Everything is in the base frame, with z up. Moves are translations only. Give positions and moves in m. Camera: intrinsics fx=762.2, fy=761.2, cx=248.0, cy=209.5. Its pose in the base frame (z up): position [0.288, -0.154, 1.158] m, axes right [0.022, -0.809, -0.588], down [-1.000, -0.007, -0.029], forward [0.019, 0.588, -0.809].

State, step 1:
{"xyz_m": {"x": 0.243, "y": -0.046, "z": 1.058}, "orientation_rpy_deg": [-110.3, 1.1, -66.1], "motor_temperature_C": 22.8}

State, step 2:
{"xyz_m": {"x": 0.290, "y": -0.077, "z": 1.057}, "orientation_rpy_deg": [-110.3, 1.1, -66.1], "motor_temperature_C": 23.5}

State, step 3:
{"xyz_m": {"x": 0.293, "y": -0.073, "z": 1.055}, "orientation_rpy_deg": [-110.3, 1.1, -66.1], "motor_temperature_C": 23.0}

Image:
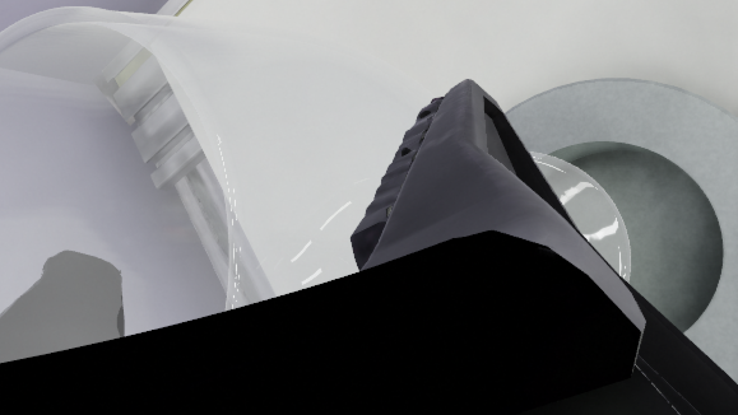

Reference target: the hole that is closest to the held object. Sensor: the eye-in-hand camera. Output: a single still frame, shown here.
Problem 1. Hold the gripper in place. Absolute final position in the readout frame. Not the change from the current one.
{"x": 0.293, "y": -0.073, "z": 1.055}
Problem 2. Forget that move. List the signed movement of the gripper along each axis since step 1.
{"x": 0.050, "y": -0.027, "z": -0.003}
